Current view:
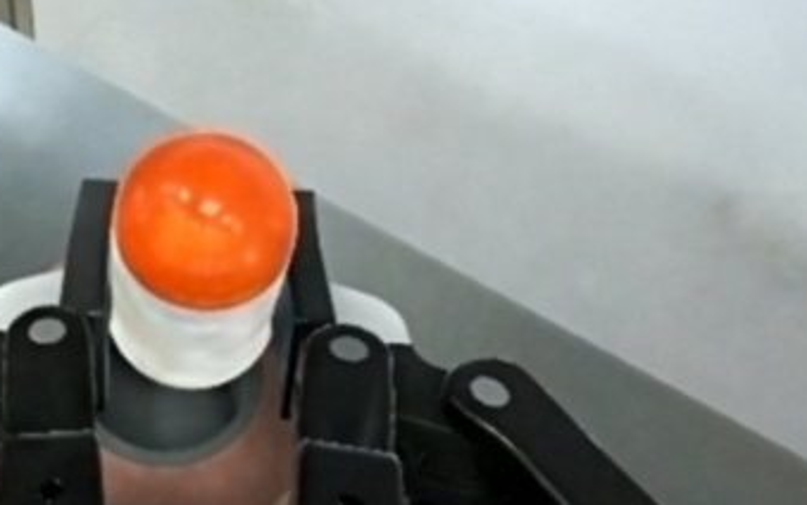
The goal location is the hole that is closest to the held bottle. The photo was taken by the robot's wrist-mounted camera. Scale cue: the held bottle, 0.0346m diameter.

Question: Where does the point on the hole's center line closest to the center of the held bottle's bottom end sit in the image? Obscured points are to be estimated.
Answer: x=167, y=345
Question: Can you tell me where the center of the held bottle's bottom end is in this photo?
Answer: x=190, y=306
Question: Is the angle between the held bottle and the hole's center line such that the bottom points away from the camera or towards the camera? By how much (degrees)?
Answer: Away, 13°
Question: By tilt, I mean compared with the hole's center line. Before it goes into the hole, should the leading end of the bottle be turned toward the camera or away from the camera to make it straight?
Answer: toward
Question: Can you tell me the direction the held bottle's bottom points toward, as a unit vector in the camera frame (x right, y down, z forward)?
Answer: [-0.05, 0.45, 0.89]
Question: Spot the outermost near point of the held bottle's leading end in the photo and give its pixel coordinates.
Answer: x=179, y=389
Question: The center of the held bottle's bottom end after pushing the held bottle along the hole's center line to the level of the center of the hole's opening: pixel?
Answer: x=187, y=328
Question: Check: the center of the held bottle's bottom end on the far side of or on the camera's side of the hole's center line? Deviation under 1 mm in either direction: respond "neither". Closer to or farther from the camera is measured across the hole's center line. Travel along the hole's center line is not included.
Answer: Far side
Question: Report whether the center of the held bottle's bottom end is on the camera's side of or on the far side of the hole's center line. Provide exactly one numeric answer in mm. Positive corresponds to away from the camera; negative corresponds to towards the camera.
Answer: 9.6
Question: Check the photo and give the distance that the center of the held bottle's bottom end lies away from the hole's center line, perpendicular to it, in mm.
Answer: 10.3 mm
